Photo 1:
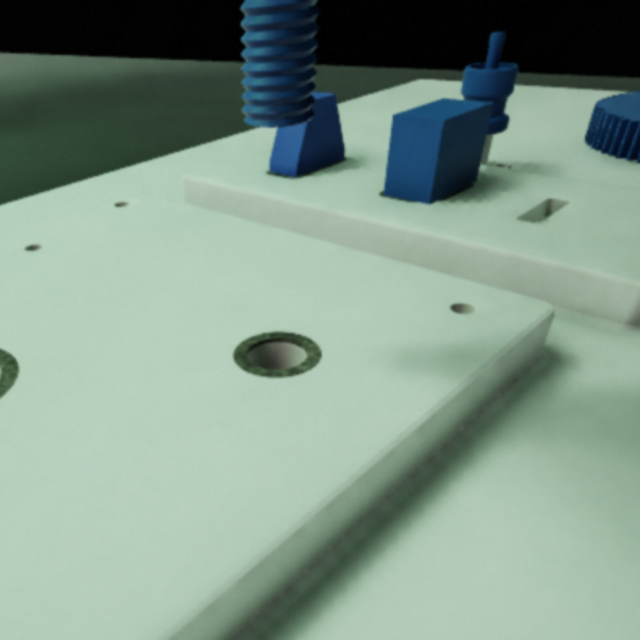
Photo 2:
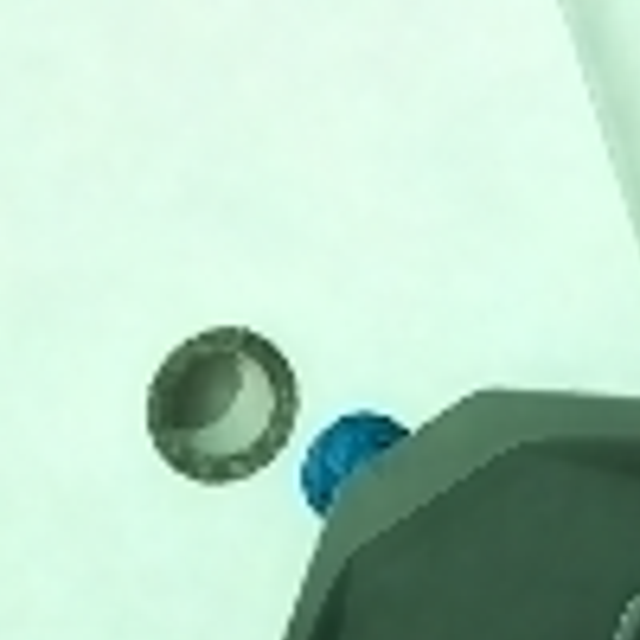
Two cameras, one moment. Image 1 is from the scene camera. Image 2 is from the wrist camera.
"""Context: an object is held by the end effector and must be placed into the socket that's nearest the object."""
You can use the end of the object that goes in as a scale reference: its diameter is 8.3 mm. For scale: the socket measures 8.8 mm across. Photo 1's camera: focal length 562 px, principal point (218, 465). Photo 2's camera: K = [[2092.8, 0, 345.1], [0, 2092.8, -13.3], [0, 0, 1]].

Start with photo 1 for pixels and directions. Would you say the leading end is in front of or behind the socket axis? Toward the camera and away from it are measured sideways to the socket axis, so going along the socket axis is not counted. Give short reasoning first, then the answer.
Photo 1: leading end at (277, 118), socket at (277, 353)
Photo 2: leading end at (356, 468), socket at (223, 405)
Let g be the gap along the axis, d the offset away from photo 1's camera, and s the offset to the right in photo 1
s ≈ 0.0 mm
In photo 1 it looks 26.3 mm out along the axis: 0.86 g + 0.51 d = 26.3
In photo 2 it looks -2.4 mm across the axis (down is positive): -0.98 d - 0.21 s = -2.4
Solving: g = 29.1 mm, d = 2.4 mm
So: Behind
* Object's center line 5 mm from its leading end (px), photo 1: (278, 65)
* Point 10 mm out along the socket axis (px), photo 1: (277, 287)
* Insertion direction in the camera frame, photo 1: [0.07, 0.74, 0.66]
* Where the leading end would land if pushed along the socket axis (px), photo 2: (236, 378)
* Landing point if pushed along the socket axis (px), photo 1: (276, 344)
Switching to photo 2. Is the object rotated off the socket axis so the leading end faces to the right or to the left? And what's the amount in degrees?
0°
